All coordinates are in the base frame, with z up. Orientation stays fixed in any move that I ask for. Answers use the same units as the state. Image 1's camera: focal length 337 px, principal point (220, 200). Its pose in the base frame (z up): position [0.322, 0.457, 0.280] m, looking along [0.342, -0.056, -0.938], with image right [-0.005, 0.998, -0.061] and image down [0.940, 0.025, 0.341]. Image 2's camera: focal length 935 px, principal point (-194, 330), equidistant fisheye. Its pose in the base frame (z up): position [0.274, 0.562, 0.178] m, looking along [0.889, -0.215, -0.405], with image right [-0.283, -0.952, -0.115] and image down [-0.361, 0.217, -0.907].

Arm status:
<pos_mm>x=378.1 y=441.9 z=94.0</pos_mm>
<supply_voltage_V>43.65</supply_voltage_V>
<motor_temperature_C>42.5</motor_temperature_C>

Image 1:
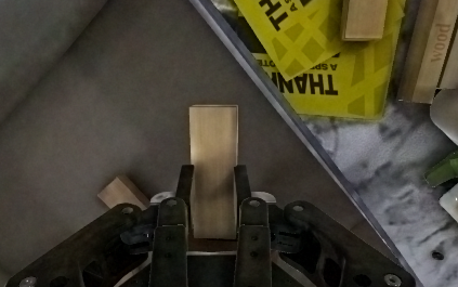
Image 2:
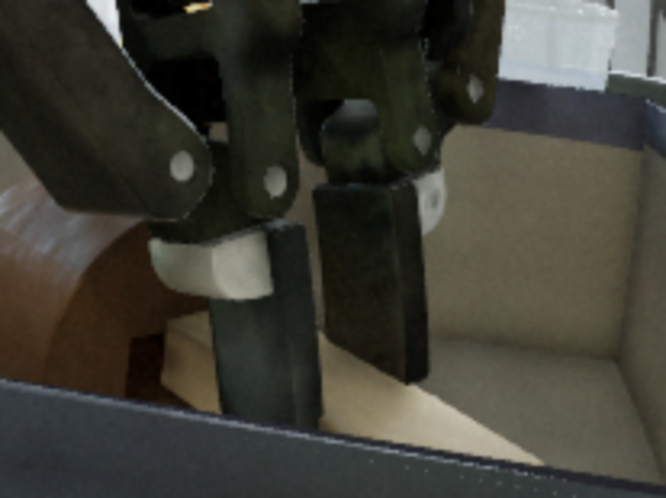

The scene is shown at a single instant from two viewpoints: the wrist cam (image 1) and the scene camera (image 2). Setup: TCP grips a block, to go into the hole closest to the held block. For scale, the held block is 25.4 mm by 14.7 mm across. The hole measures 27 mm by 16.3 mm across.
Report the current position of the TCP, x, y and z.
x=378.1 y=441.9 z=94.0
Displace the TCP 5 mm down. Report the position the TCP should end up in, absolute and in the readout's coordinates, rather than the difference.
x=378.1 y=441.9 z=89.0
